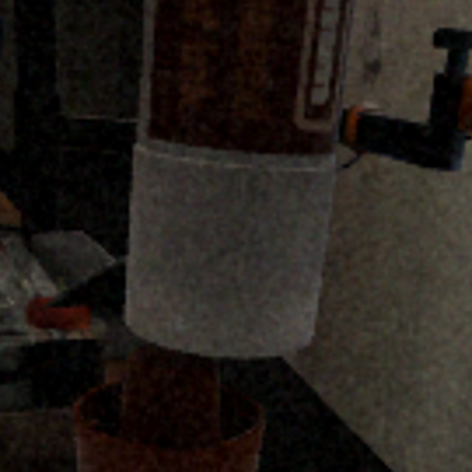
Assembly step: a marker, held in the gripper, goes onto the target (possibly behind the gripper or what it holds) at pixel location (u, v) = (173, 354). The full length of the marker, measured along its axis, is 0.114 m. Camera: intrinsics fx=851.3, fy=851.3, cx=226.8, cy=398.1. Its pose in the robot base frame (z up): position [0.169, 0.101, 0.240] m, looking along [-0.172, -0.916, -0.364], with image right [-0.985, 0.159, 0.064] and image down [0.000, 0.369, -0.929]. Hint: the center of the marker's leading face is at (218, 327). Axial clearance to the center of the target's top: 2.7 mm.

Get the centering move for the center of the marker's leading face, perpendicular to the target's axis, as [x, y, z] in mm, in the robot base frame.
[4.3, 0.1, 0.0]
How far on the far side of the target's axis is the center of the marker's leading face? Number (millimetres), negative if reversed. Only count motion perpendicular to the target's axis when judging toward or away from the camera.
1
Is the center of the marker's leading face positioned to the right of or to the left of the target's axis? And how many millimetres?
Right, 4 mm
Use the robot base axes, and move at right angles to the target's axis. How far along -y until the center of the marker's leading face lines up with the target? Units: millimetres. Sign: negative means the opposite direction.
0
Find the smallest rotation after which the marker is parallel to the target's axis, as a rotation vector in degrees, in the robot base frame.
[1, 2, 0]
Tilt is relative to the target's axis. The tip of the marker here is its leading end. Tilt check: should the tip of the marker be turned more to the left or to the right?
right
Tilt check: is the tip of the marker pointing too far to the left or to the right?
left
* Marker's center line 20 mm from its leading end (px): (240, 107)
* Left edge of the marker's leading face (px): (124, 319)
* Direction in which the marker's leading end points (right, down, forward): [-0.10, 0.92, 0.37]
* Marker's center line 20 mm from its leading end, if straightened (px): (232, 106)
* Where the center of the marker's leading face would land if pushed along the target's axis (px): (217, 354)
